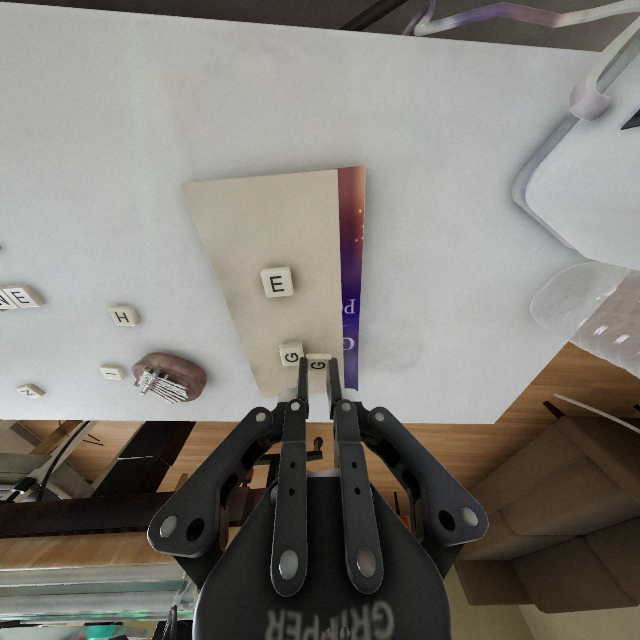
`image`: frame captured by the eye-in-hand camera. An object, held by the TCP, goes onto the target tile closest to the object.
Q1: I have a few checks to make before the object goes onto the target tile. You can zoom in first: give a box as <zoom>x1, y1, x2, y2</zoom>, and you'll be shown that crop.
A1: <zoom>250, 300, 380, 430</zoom>
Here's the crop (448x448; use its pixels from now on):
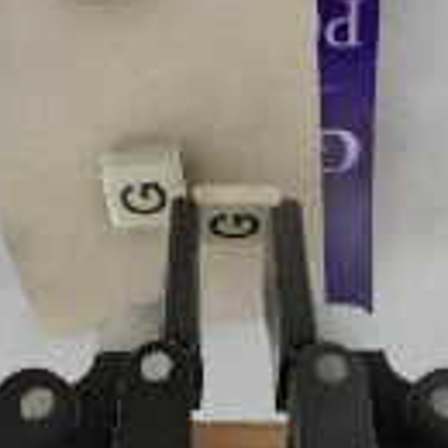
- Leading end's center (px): (236, 207)
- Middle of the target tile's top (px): (145, 200)
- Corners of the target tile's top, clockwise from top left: (99, 173), (178, 168), (188, 225), (113, 230)
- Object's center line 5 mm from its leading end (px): (236, 226)
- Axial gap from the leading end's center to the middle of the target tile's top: 9.9 mm
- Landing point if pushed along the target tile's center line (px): (235, 179)
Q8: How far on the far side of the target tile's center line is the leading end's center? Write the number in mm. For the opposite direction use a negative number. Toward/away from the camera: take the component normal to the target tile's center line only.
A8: -8.8
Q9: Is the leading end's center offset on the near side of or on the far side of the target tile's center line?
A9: Near side
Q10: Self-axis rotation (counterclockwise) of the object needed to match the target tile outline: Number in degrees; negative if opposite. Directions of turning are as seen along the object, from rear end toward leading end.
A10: 7.5
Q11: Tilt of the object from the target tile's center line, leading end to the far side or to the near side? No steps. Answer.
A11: Near side
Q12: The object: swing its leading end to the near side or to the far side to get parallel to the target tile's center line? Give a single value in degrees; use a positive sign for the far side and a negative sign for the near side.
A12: 14.8
